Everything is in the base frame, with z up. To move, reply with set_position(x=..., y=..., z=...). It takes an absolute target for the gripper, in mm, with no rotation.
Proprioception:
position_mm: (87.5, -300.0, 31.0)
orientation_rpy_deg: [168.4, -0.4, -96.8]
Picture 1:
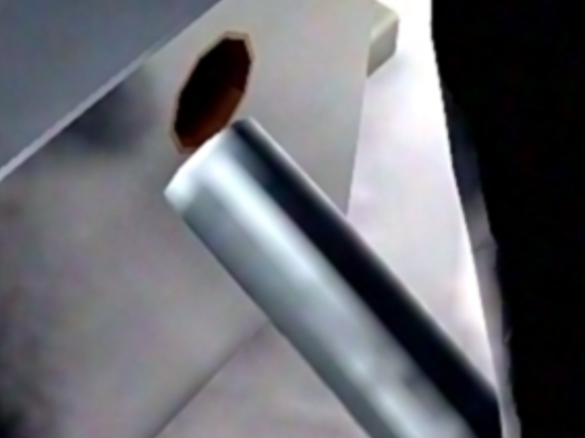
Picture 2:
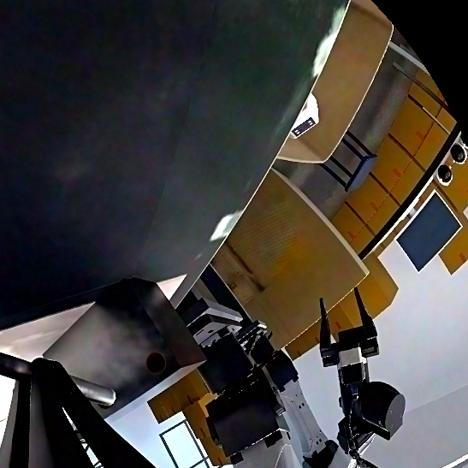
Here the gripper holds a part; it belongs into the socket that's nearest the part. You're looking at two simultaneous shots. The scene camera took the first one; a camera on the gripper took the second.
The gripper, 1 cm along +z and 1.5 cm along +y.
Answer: set_position(x=87.5, y=-285.0, z=41.0)
